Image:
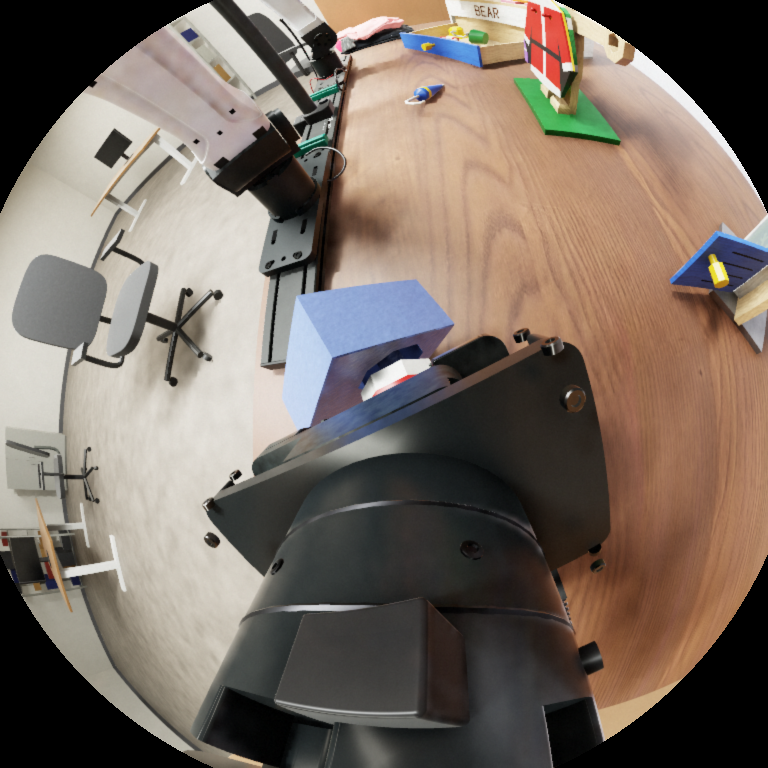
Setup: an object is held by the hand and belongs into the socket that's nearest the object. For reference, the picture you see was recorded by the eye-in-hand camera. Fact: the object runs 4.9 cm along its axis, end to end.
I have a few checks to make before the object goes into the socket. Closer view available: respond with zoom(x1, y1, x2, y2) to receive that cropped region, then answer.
zoom(340, 290, 470, 420)
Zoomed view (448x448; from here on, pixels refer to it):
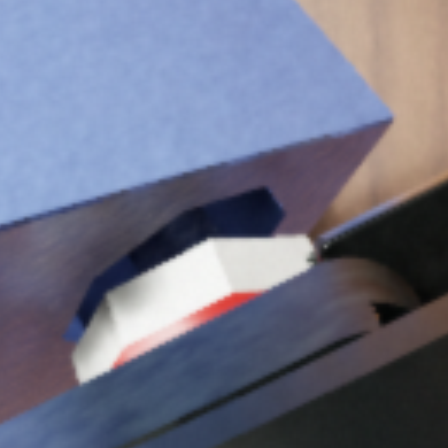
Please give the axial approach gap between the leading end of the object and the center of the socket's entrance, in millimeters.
11.5
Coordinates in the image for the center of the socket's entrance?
(178, 273)
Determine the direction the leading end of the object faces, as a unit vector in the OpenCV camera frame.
[-0.31, -0.83, 0.46]
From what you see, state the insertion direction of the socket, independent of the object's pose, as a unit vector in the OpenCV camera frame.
[-0.52, -0.79, 0.31]
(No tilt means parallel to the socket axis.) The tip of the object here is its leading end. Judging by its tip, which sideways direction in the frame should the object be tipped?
Left
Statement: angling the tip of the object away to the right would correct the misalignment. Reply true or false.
false
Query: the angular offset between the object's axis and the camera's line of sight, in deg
63
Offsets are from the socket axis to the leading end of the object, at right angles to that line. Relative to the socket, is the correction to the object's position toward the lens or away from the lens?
Away from the lens
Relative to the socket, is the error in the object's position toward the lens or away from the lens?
Toward the lens
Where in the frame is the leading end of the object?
(204, 315)
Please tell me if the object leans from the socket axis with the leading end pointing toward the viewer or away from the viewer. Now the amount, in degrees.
10° away
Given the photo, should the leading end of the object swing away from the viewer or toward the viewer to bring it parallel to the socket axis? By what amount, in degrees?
10° toward
